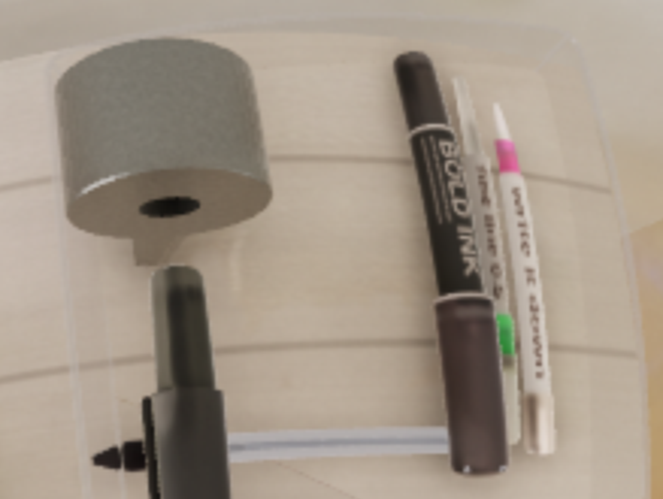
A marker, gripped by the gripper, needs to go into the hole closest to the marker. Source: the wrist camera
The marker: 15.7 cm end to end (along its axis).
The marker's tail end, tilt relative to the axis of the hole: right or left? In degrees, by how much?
Left, 1 deg

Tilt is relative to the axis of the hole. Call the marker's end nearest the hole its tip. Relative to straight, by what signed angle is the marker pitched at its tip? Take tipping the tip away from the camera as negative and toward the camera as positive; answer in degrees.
-6°

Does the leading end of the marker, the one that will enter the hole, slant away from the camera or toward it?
away

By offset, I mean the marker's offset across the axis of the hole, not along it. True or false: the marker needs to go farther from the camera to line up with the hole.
False

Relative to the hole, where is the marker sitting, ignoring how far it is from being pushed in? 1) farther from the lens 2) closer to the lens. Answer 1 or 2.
1

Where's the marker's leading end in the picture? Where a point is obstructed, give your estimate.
(175, 270)

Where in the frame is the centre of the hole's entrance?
(169, 207)

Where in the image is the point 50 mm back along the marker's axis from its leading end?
(193, 469)

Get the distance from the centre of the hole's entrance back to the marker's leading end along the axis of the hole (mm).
14 mm

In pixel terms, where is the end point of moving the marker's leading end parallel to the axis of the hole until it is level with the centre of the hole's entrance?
(168, 217)

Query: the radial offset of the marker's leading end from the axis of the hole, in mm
7 mm
